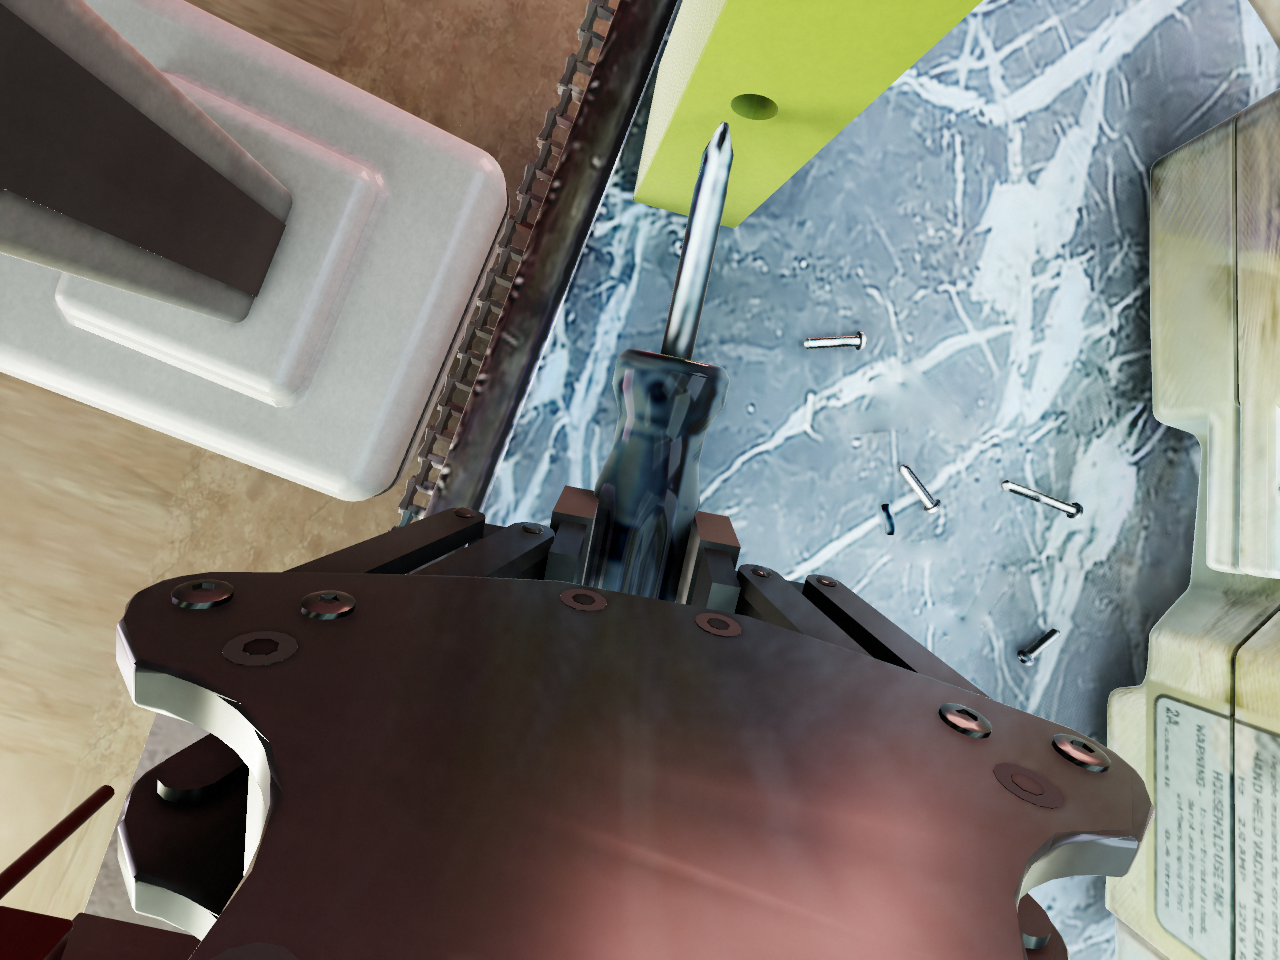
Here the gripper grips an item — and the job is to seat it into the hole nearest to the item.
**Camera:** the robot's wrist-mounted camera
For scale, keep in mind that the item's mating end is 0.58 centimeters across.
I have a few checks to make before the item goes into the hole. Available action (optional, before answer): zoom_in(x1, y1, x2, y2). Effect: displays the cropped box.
zoom_in(600, 40, 850, 290)
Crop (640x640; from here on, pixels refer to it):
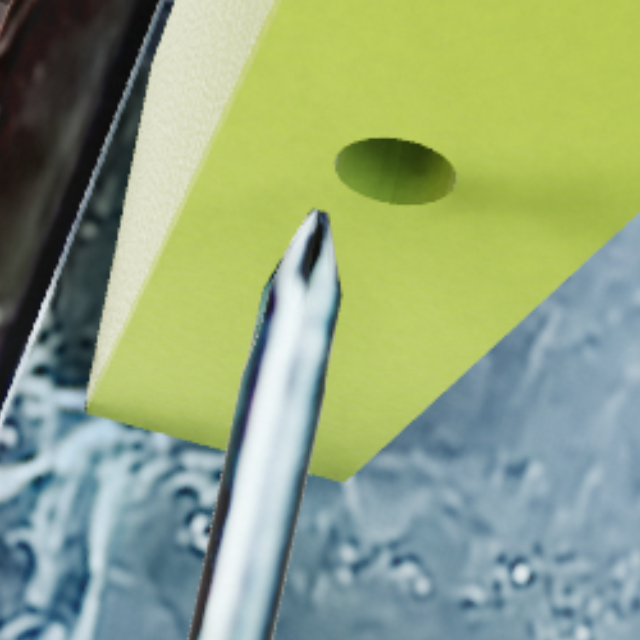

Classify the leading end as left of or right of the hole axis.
left

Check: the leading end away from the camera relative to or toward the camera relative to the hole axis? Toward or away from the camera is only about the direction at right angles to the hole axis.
away

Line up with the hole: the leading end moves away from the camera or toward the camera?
toward

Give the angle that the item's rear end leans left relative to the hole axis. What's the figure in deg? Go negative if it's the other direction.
0

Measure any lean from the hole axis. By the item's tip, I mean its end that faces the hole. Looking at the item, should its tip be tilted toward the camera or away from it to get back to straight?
away

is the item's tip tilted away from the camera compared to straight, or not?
no

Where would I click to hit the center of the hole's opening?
(395, 172)

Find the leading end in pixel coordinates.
(318, 212)

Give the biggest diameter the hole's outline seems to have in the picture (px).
125

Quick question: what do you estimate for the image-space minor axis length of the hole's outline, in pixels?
66

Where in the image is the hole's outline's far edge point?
(387, 203)

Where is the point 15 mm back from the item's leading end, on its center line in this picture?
(270, 446)

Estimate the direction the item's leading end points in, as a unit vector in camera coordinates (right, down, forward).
[0.20, -0.96, -0.18]

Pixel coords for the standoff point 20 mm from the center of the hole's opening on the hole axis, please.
(331, 479)

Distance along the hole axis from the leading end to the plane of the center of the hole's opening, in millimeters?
2.6 mm

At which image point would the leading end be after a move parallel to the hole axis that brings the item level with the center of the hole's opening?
(326, 173)
